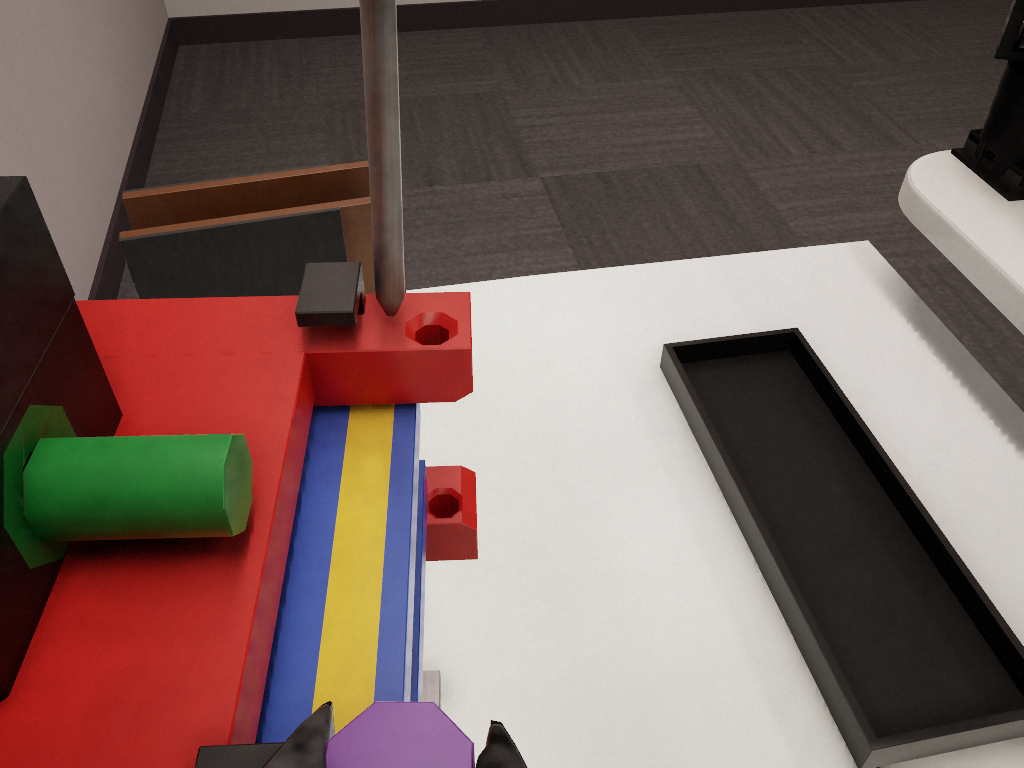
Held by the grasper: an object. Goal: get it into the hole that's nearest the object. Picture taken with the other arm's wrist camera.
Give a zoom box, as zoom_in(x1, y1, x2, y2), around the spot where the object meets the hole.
zoom_in(280, 200, 490, 410)
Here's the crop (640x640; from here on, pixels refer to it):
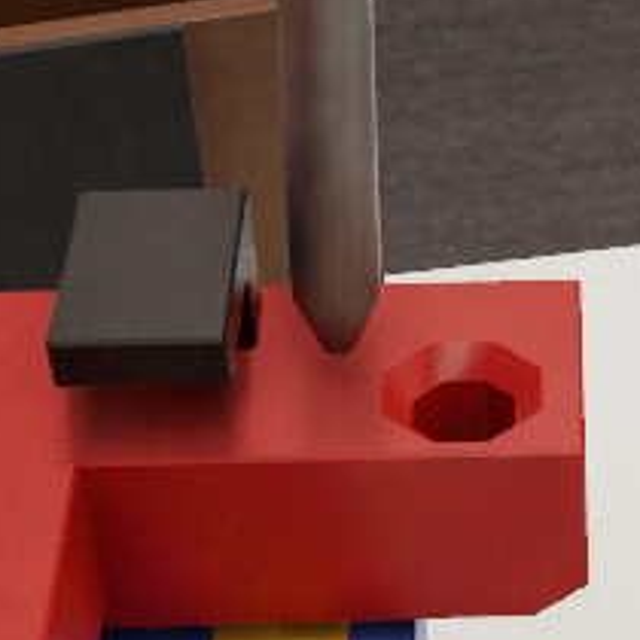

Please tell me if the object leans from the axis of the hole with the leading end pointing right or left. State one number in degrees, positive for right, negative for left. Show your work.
Leading end at (339, 349)
20 mm back along its center line: (328, 103)
If it were straight, that would be at (313, 111)
The difference has a component of 15.5 px right
At about 15.04 px/mm, that's 15.5 / 15.04 = 1.0 mm
Its rear end leans asin(1.0 / 20) = 3° that way, so its leading end points left
Answer: -3

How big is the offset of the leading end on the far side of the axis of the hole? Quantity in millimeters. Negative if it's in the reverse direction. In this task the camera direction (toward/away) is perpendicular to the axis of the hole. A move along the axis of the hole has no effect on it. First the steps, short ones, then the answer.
Leading end at (339, 349), hole at (462, 391)
Gap along the axis ≈ 1.4 mm
Pushed straight in, it lands at (340, 364)
Its miss has a component of 36.2 px farther from the camera
Scale that way ≈ 8.6 px/mm
Offset = 36.2 / 8.6 = 4.2 mm
Answer: +4.2

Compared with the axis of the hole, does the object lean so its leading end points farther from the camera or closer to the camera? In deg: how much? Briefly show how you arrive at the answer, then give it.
If it were straight, the object would be seen about 53° from end-on
It's seen about 55° from end-on
Its rear end leans 55 - 53 = 2° farther from the camera, so its leading end points closer to the camera
Answer: 2° closer

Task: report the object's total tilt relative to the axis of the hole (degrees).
4

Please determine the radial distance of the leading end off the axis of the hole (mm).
9.5
